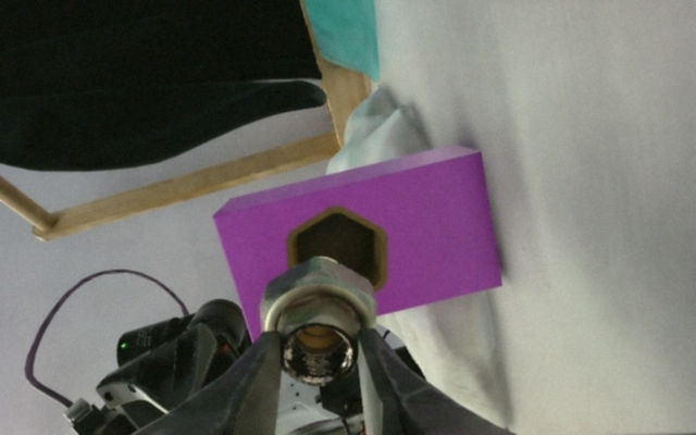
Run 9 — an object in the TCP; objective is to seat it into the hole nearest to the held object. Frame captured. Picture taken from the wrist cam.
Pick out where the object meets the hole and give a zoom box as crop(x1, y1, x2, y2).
crop(210, 150, 450, 390)
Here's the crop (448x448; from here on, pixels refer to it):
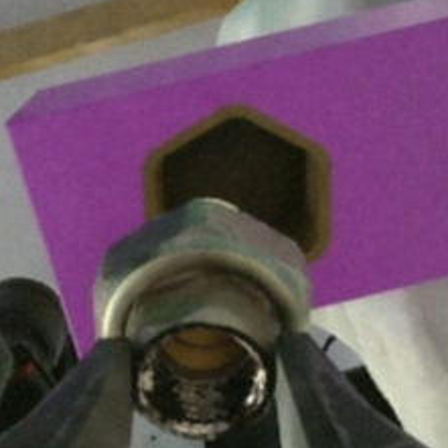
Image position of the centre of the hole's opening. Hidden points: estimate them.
(237, 205)
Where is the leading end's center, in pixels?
(206, 234)
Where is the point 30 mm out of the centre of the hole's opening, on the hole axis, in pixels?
(242, 248)
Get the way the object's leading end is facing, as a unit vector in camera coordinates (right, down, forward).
[-0.04, -0.36, 0.93]
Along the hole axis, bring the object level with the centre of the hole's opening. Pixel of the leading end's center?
(207, 196)
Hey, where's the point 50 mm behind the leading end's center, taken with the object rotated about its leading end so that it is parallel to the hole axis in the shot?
(206, 342)
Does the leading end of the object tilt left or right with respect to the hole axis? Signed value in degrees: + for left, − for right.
-1
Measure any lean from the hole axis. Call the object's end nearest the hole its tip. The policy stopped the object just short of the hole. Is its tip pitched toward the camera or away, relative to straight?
Its tip is pitched toward the camera.
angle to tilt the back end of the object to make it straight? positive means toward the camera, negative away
+7°
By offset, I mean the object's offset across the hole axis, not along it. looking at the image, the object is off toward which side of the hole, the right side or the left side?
the left side
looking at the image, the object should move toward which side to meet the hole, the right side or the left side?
the right side
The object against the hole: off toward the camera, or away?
toward the camera
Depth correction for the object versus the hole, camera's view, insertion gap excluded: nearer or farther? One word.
farther
